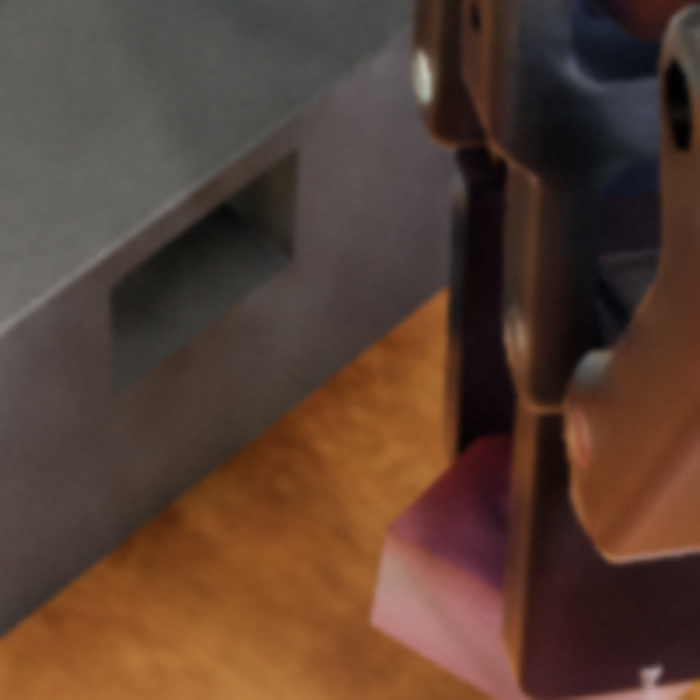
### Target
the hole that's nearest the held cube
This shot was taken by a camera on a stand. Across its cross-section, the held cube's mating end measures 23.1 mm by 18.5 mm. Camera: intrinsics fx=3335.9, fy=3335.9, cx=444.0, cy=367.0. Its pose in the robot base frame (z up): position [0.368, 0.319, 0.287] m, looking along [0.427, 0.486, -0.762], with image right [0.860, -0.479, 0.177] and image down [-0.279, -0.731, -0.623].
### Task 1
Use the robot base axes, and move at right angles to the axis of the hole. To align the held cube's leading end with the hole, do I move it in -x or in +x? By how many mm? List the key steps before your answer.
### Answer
Move down in the image ≈ 0.4 mm, along [-0.79, -0.24, -0.56]
Move away from the camera ≈ 2.4 mm, along [0.54, 0.16, -0.83]
x: 0.4 × -0.79 + 2.4 × 0.54 = 1.0 mm
=> +x, 1.0 mm
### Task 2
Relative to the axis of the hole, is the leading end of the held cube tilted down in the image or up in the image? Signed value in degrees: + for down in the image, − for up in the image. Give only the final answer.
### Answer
4
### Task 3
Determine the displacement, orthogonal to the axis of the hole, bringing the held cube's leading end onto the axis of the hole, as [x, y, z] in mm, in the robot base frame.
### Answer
[1.0, 0.3, -2.2]
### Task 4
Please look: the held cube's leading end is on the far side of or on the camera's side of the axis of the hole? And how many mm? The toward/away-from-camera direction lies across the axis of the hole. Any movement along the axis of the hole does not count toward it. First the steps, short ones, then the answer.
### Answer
Leading end at (459, 496), hole at (205, 273)
Gap along the axis ≈ 35.1 mm
Pushed straight in, it lands at (200, 263)
Its miss has a component of 10.3 px towards the camera
Scale that way ≈ 4.3 px/mm
Offset = 10.3 / 4.3 = 2.4 mm
=> camera's side, 2.4 mm
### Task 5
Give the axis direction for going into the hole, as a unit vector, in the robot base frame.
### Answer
[-0.29, 0.96, 0.00]
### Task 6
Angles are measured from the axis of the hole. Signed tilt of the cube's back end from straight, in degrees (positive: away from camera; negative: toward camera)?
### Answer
+4°
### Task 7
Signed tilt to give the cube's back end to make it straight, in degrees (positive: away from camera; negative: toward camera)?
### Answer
-4°
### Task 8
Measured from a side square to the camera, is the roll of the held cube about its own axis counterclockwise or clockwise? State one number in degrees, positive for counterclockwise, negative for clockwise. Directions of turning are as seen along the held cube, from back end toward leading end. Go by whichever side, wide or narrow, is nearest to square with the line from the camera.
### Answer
-28
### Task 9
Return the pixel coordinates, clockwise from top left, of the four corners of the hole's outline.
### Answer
(109, 286), (299, 144), (293, 261), (112, 399)
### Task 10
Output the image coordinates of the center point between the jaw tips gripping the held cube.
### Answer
(594, 558)
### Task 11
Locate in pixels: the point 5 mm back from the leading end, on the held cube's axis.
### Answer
(501, 528)
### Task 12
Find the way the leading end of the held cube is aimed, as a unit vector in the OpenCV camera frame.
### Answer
[-0.77, -0.58, 0.28]
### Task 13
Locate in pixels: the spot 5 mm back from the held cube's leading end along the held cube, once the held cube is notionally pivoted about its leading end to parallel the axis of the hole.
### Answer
(497, 530)
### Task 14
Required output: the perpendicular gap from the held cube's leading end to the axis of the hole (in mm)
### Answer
2.4 mm
